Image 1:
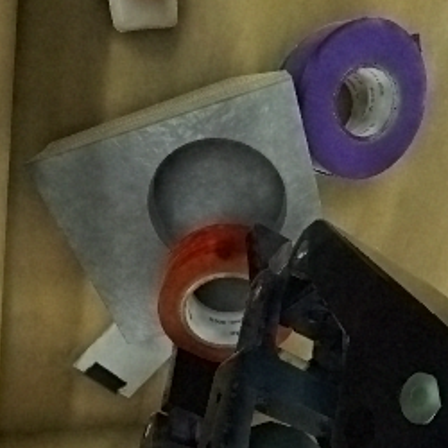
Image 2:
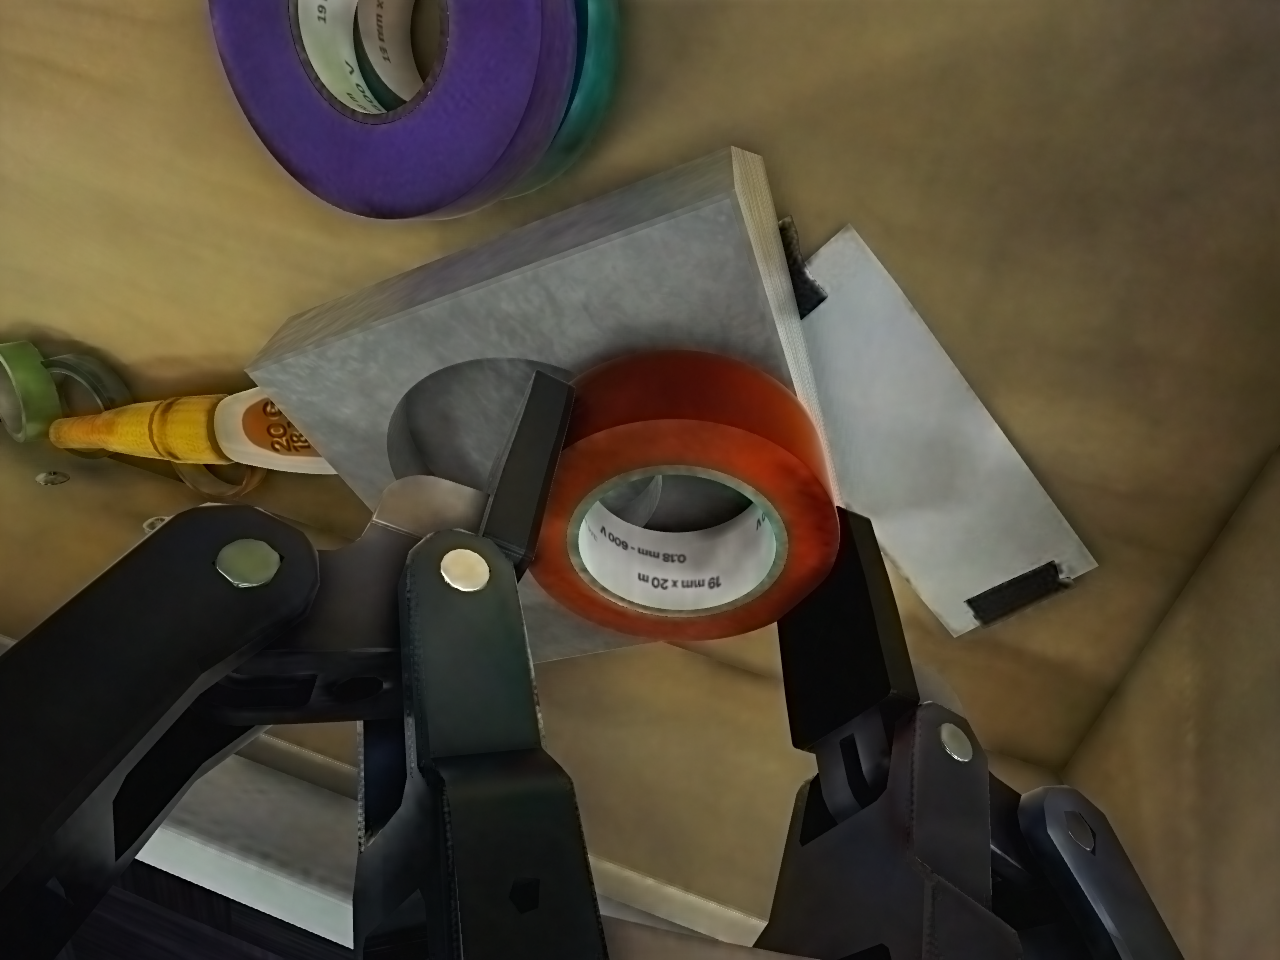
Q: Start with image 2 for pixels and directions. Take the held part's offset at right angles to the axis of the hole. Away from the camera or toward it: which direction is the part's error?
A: Toward the camera.
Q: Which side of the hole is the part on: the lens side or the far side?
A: the lens side
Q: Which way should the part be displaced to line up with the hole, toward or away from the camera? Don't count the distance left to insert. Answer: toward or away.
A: away
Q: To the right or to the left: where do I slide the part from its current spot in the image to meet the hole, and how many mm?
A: To the left, 27.9 mm
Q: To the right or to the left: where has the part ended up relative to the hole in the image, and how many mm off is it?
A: To the right, 27.9 mm
